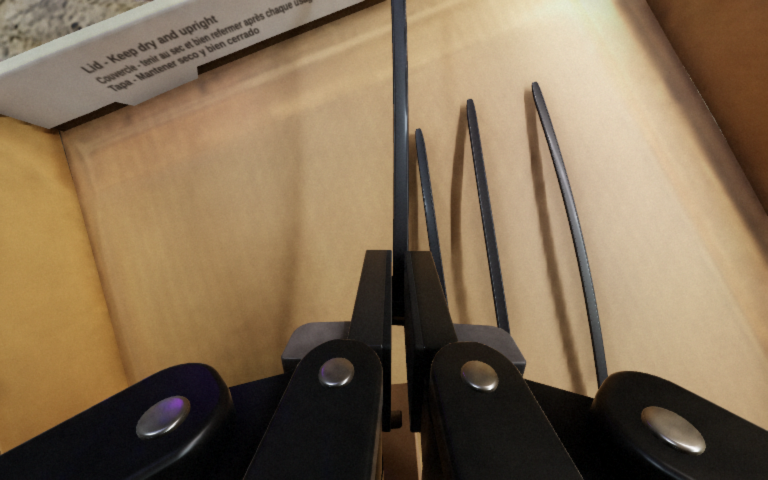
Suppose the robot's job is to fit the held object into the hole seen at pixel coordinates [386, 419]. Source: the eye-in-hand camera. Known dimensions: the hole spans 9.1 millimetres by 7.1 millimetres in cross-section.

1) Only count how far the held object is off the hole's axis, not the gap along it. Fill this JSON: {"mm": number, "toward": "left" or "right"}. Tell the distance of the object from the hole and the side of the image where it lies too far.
{"mm": 7, "toward": "right"}
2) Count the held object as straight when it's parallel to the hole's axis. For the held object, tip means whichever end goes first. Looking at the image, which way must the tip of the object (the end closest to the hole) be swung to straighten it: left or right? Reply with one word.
right
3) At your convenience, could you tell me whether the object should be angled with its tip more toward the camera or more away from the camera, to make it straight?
Away
